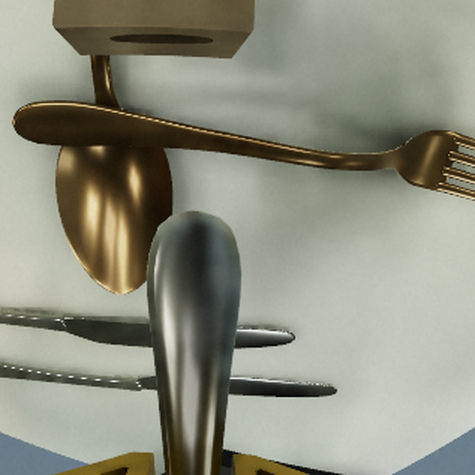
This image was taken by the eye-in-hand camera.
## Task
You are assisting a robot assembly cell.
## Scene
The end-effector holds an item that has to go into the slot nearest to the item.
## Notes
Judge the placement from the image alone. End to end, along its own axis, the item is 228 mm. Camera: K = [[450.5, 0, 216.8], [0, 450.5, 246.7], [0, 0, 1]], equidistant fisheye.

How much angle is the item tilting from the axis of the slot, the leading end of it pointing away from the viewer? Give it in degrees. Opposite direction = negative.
11

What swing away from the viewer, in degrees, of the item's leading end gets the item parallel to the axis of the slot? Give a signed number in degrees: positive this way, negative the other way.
-11

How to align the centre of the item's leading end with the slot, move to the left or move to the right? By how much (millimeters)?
7.6 mm left

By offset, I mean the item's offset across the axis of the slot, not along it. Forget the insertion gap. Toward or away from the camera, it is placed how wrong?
Too much toward the camera

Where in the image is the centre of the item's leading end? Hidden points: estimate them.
(195, 209)

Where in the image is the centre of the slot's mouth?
(161, 39)

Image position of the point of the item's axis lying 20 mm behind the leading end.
(192, 320)

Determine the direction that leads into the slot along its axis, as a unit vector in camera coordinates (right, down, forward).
[0.04, -0.98, -0.22]

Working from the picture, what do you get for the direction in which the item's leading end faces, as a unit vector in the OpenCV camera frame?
[0.03, -1.00, -0.02]

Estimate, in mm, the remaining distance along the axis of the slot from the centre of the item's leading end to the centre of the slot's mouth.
31.8 mm

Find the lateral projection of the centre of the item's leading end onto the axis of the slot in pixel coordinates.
(154, 204)

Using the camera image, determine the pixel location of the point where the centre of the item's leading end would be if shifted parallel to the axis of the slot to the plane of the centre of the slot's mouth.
(203, 33)

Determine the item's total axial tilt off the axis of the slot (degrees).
11
